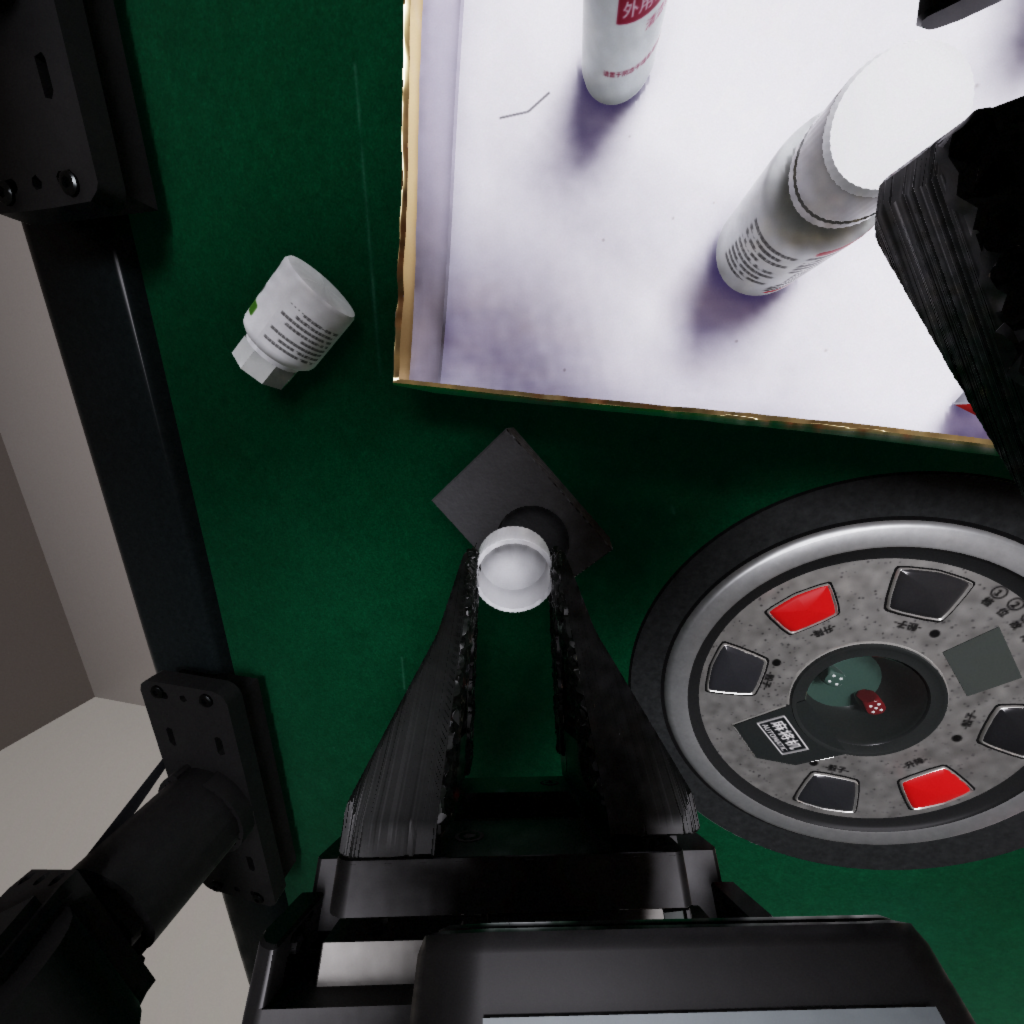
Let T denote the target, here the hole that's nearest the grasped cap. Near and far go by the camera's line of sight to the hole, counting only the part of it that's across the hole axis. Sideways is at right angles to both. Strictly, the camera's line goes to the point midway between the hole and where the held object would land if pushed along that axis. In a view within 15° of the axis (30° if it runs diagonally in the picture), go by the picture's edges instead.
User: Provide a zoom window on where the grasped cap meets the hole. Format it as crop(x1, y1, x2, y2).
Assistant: crop(410, 420, 600, 610)
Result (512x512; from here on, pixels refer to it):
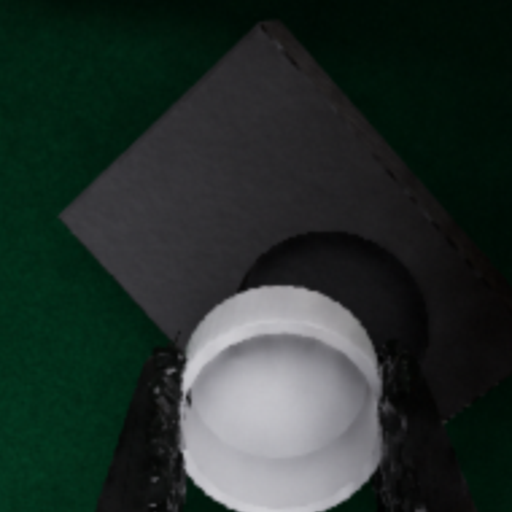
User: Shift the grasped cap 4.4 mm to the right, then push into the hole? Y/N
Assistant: No. Tilt the grasped cap's rear end 11° to the left, pivoting on its leading end. Then make that move, and slide it straight in.
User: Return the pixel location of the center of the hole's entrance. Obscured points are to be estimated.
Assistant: (329, 326)
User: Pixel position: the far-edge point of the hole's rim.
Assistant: (293, 409)
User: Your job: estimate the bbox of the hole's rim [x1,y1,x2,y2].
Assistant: [232, 230, 429, 418]
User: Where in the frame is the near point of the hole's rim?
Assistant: (367, 239)
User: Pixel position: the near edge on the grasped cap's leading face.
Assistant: (316, 288)
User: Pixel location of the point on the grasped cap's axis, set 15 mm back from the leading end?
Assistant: (280, 421)
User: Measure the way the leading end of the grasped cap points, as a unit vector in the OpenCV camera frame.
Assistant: [0.00, -0.30, 0.95]
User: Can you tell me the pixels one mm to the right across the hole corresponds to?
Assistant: 5.5
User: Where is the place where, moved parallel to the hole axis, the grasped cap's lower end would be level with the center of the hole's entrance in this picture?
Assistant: (308, 314)
